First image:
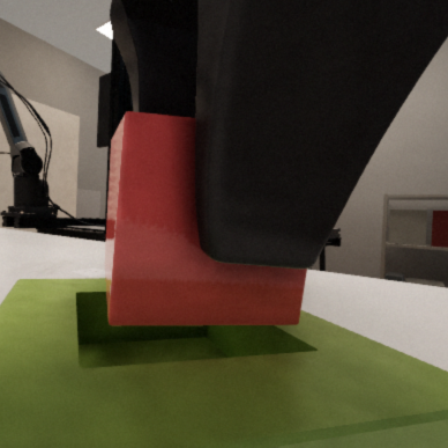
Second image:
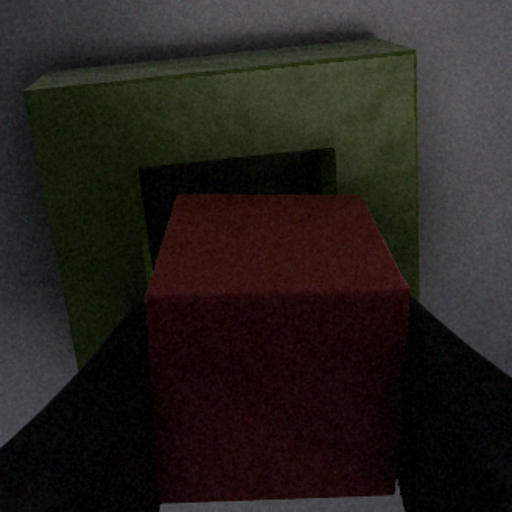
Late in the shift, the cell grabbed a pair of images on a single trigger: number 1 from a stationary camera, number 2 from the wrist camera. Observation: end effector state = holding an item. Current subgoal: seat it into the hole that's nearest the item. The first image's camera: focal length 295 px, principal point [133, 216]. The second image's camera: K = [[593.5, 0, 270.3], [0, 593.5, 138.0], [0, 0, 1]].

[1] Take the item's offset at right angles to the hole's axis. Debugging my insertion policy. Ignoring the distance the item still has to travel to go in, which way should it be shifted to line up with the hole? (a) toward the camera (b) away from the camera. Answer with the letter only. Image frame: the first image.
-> a
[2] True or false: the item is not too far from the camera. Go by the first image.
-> False
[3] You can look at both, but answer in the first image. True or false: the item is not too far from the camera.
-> False
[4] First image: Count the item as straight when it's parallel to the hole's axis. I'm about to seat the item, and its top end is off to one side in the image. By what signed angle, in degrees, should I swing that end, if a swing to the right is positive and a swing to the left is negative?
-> -3°
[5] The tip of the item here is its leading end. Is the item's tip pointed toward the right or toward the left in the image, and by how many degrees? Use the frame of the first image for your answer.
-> Toward the left, 3°
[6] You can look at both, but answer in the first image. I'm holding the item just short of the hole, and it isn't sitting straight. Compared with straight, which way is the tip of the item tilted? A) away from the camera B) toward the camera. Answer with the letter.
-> A
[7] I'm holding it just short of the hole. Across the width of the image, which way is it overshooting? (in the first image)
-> To the right.
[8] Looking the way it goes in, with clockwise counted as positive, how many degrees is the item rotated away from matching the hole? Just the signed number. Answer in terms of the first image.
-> +5
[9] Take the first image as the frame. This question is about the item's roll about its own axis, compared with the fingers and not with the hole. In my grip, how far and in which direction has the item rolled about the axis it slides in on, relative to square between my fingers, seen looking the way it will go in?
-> 3° clockwise
